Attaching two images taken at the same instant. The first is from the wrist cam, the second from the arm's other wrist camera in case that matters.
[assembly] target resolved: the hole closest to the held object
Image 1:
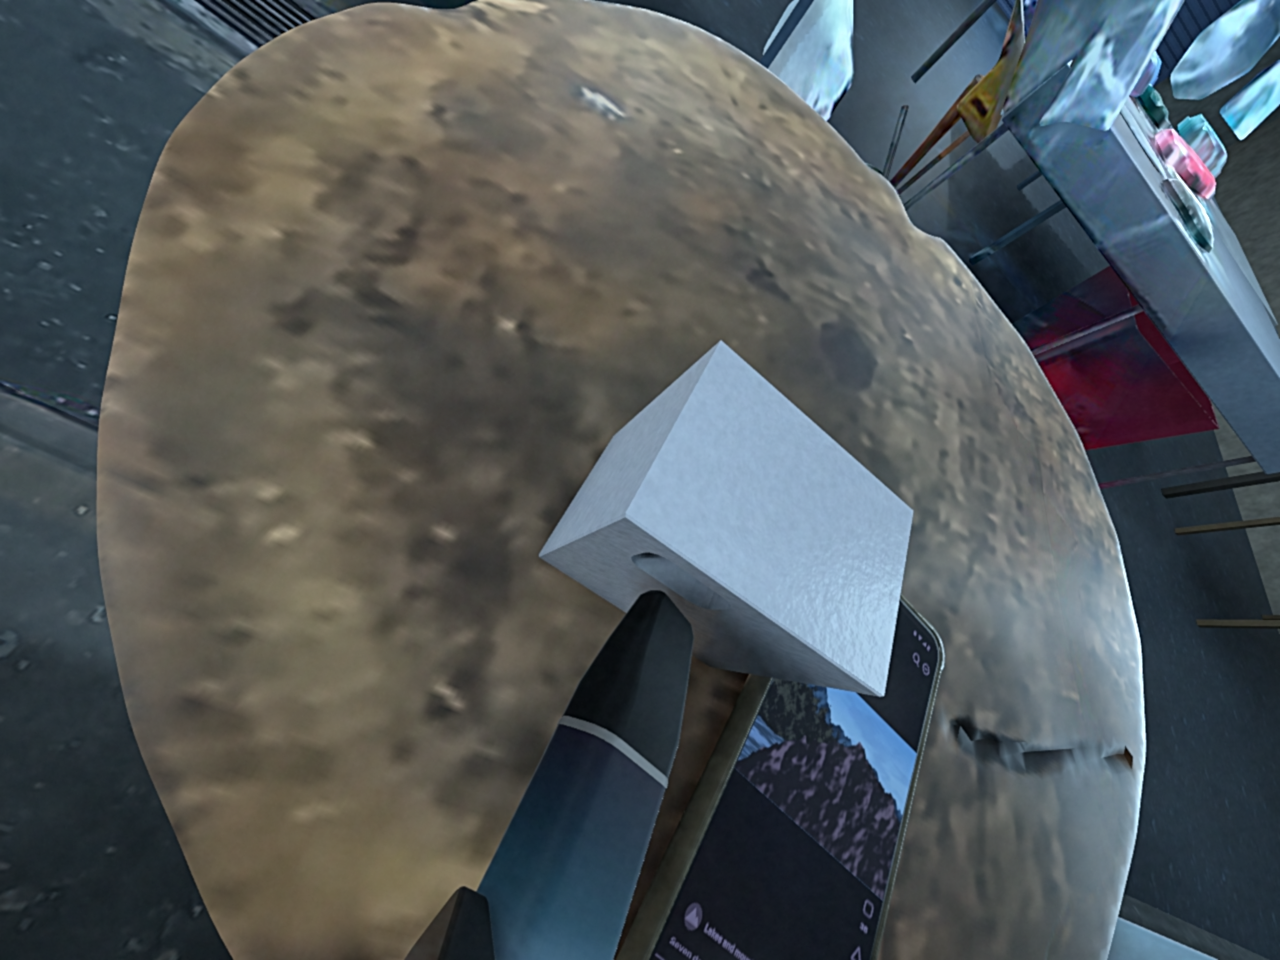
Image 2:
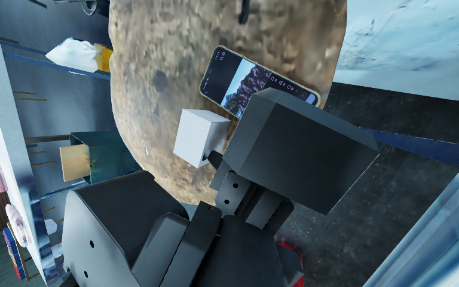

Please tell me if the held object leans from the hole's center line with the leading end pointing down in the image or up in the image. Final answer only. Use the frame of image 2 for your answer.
Up
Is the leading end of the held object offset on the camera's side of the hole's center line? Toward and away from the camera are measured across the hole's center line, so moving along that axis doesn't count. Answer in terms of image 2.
No
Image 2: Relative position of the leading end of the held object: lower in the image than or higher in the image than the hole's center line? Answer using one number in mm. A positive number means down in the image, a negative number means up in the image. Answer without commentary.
-2
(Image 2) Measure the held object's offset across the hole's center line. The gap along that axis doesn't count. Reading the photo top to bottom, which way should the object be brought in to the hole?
Toward the bottom
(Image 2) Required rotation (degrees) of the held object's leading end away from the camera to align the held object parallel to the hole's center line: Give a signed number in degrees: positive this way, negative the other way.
-8
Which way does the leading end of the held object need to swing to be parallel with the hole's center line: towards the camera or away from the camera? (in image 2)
Towards
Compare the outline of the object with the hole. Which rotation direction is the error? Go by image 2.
Clockwise
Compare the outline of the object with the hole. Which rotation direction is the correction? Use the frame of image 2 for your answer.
Counterclockwise
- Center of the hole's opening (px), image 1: (680, 582)
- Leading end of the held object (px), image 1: (670, 609)
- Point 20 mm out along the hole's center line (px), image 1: (638, 678)
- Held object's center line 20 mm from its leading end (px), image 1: (631, 708)
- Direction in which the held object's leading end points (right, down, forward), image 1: [0.38, -0.67, 0.63]
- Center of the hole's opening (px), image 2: (206, 153)
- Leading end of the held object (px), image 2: (210, 154)
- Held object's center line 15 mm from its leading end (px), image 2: (217, 160)
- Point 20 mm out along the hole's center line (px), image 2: (217, 160)
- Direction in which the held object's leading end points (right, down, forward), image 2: [-0.72, -0.51, 0.48]
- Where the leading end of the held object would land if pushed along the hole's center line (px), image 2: (207, 152)
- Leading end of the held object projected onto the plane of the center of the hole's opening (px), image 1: (680, 586)
